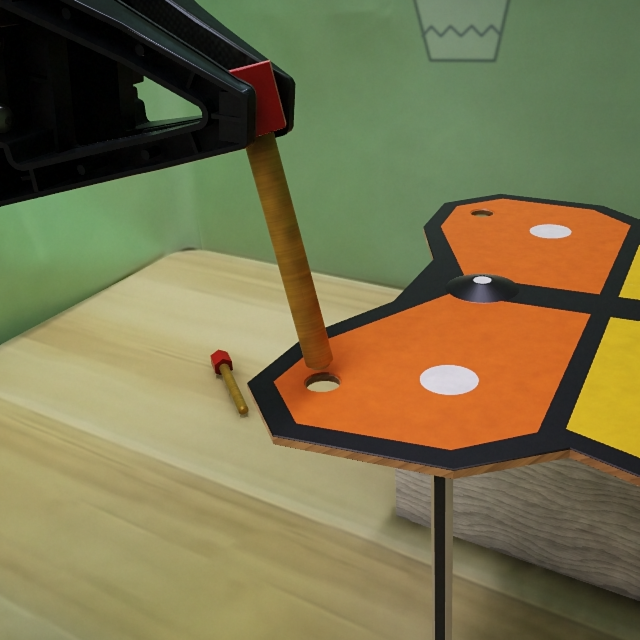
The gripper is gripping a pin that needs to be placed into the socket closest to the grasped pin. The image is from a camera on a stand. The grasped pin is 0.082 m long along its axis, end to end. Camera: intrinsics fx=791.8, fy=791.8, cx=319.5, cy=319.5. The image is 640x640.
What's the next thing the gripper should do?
Tilt the pin's upper end 10° right and 6° towards the camera, pivoting on its leading end. Move the pin 2 mm towards the camera. Then push it straight in.
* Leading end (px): (320, 366)
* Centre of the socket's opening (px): (322, 381)
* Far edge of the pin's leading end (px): (320, 360)
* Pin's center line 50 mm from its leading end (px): (274, 194)
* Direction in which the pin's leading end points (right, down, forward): [0.24, 0.91, 0.34]
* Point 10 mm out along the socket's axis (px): (320, 350)
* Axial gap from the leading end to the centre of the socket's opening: 4 mm
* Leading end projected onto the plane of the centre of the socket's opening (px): (321, 377)
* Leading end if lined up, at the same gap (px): (322, 370)
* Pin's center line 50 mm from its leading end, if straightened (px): (308, 193)
